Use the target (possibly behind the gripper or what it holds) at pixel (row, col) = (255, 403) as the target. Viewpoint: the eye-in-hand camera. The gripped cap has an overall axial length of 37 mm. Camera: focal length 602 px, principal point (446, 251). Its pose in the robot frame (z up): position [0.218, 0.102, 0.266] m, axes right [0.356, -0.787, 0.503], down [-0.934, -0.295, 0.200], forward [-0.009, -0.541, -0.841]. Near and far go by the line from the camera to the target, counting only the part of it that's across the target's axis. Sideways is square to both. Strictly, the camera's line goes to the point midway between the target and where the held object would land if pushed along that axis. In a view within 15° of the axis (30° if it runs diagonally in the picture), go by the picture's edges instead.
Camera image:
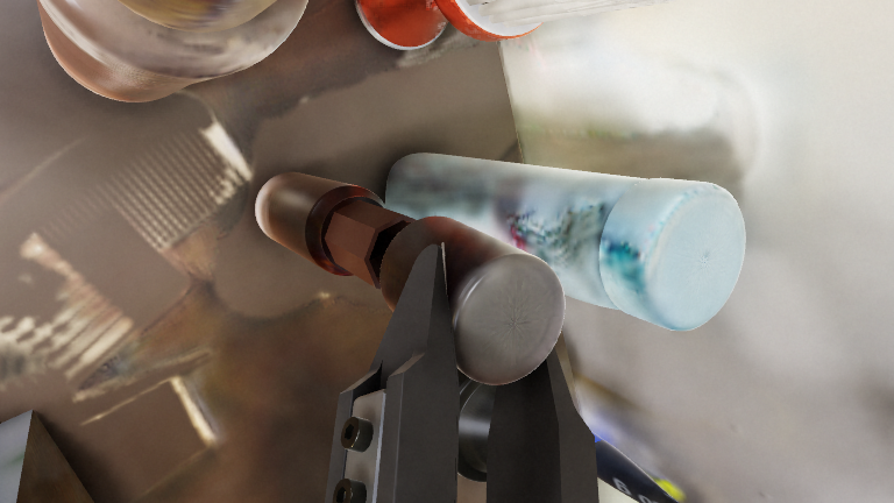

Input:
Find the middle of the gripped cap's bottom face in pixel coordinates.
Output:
(431, 270)

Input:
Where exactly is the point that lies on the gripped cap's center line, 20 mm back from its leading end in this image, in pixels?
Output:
(470, 295)

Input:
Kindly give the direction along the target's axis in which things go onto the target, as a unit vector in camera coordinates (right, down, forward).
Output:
[-0.50, -0.20, 0.84]

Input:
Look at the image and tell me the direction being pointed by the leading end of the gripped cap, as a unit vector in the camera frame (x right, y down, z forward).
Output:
[-0.47, -0.26, 0.84]

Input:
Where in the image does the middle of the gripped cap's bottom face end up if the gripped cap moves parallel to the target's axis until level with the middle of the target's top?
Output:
(395, 253)

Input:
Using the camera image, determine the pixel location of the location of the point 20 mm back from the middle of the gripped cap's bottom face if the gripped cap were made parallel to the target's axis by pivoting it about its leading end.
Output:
(473, 290)

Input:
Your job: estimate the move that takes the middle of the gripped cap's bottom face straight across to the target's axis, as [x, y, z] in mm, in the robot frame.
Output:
[0.2, -2.5, 0.0]

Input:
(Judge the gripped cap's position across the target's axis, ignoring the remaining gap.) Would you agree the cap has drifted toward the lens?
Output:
Yes

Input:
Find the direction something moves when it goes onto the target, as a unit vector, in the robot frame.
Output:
[0.00, 0.00, -1.00]

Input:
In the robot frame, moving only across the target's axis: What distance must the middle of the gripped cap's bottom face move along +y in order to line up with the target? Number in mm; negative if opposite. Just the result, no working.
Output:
-2.5

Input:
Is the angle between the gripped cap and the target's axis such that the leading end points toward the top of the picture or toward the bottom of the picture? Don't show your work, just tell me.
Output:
up

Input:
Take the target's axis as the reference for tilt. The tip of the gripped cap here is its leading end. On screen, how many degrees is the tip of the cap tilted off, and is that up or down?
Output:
4°, up
